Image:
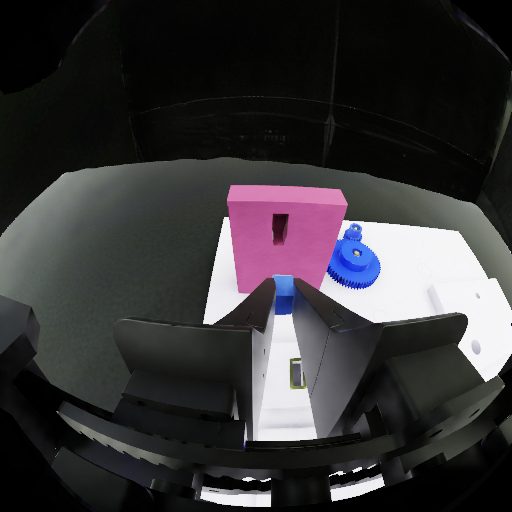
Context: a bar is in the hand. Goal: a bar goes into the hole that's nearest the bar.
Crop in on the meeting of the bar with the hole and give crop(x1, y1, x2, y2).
crop(200, 160, 370, 330)
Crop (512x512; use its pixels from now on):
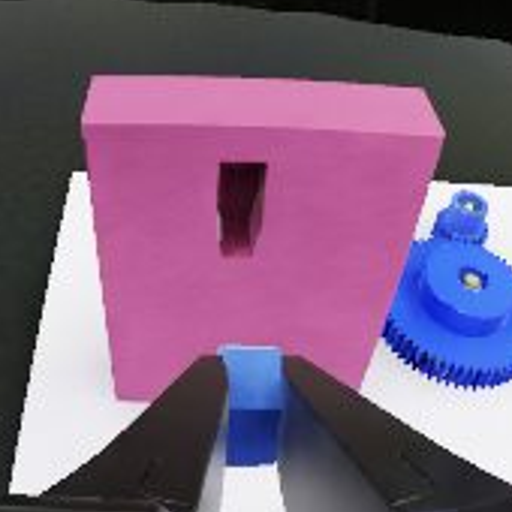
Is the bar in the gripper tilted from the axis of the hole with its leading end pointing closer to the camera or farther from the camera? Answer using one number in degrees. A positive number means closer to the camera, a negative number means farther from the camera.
16.2
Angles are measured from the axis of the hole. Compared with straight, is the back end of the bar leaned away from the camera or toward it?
Away from the camera
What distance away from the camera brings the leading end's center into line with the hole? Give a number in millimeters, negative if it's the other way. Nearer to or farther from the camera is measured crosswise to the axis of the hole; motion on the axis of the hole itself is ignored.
0
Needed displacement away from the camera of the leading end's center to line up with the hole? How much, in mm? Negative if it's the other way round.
0
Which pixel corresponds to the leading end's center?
(245, 343)
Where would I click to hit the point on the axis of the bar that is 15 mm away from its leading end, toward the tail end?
(247, 425)
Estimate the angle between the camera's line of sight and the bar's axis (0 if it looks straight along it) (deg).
68.3
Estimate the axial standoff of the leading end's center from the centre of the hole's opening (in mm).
35
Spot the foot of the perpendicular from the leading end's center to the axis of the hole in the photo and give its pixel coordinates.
(246, 343)
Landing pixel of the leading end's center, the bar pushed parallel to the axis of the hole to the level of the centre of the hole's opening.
(239, 213)
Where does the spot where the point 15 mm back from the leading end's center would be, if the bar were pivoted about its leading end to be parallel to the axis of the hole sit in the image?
(247, 415)
